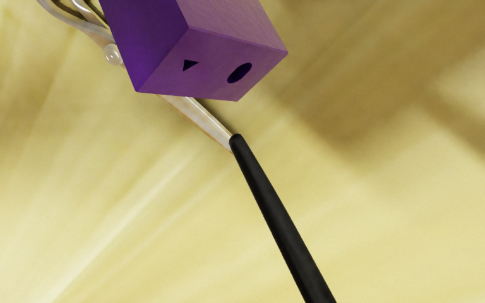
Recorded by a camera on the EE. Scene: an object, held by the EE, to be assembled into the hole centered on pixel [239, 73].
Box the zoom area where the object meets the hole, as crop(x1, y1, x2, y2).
crop(100, 53, 350, 303)
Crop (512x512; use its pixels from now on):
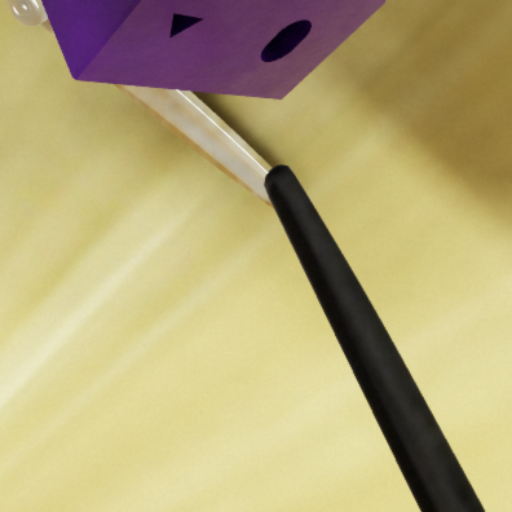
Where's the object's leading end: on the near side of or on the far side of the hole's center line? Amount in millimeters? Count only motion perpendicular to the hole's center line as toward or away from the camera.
6 mm to the far side
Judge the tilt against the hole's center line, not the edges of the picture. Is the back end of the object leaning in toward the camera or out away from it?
toward
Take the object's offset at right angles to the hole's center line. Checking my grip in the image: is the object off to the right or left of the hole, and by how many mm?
Left, 8 mm
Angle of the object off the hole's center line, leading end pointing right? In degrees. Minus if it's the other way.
-2
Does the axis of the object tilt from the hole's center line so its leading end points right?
No
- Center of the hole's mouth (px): [285, 41]
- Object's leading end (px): [272, 169]
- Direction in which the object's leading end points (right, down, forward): [-0.44, -0.82, 0.37]
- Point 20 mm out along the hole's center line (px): [362, 190]
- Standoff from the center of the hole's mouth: 11 mm
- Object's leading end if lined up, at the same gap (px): [326, 121]
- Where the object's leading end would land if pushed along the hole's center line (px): [236, 92]
